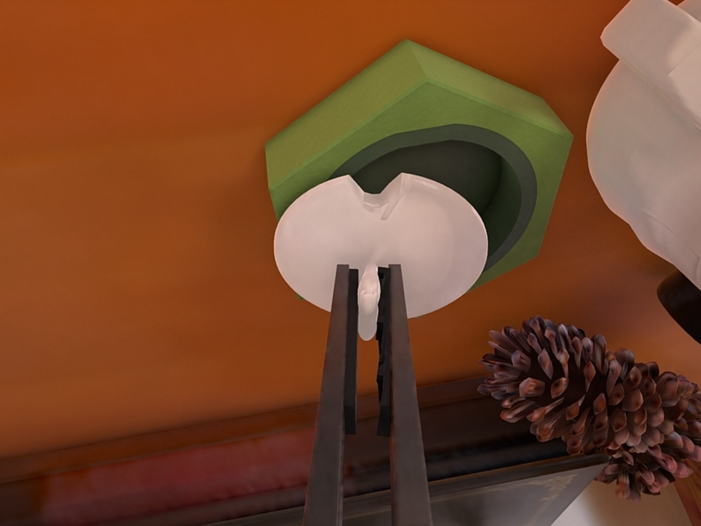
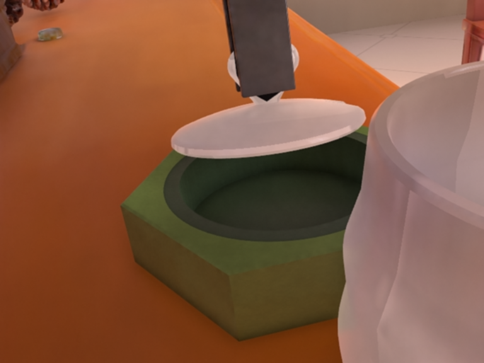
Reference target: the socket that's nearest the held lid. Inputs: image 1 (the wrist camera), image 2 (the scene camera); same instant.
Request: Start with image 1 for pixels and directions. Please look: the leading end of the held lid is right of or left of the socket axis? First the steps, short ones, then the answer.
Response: Leading end at [379, 253], socket at [421, 227]
Gap along the axis ≈ 9.2 mm
Pushed straight in, it lands at [374, 235]
Its miss has a component of 47.2 px left
Scale that way ≈ 2.7 px/mm
Offset = 47.2 / 2.7 = 17.5 mm
=> left
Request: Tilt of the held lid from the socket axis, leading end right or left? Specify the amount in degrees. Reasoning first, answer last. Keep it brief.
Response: Leading end at [379, 253]
20 mm back along its center line: [379, 297]
If it were straight, that would be at [391, 296]
The difference has a component of 11.9 px left
At about 3.01 px/mm, that's 11.9 / 3.01 = 4.0 mm
Its rear end leans asin(4.0 / 20) = 12° that way, so its leading end points right
=> right, 12°
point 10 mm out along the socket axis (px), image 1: [428, 246]
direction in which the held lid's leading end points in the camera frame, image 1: [0.04, -0.75, 0.66]
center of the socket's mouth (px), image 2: [281, 171]
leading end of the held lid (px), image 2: [267, 131]
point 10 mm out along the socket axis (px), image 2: [279, 147]
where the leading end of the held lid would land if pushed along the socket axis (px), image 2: [269, 152]
